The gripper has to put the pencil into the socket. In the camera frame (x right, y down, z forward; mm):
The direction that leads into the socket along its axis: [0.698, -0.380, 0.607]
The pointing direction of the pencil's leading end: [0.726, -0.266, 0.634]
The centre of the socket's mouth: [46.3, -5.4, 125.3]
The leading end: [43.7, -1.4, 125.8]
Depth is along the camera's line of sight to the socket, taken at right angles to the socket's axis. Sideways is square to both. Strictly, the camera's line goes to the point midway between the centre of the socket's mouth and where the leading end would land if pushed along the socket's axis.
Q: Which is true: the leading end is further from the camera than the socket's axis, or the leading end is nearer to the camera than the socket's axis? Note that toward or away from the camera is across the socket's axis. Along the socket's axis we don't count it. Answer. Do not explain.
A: Further
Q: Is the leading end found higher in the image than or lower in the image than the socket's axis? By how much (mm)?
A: Lower, 1.5 mm
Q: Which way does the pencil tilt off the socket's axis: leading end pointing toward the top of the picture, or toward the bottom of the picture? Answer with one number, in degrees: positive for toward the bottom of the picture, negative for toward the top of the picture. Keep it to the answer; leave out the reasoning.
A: 6
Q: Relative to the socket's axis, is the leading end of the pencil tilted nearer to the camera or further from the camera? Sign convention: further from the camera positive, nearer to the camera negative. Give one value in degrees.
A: 4
